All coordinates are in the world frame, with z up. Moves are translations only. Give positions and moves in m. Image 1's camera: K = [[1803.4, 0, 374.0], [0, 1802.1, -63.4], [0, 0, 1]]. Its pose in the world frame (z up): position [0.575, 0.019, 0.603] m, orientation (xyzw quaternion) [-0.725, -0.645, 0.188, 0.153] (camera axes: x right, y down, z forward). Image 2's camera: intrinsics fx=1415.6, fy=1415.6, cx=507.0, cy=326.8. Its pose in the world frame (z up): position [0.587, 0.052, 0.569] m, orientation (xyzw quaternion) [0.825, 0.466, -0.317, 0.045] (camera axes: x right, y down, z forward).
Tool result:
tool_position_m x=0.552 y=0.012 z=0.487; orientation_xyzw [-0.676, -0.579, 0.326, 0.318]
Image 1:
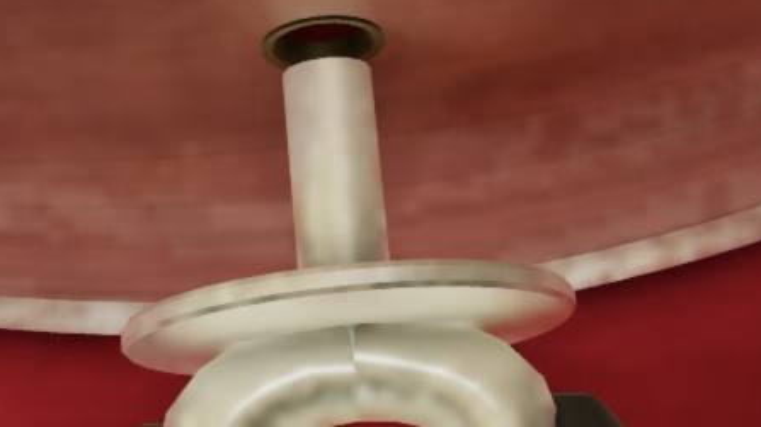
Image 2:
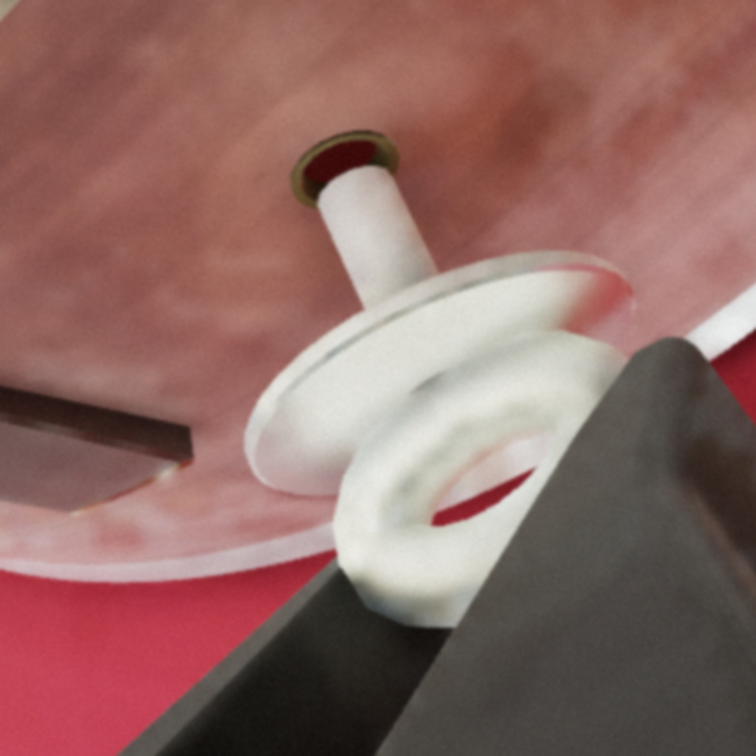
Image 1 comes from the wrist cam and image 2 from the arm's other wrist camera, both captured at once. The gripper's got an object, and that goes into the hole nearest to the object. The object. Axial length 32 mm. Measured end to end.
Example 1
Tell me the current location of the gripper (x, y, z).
x=0.552 y=0.012 z=0.487
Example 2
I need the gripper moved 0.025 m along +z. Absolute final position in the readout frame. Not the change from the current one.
x=0.552 y=0.012 z=0.512
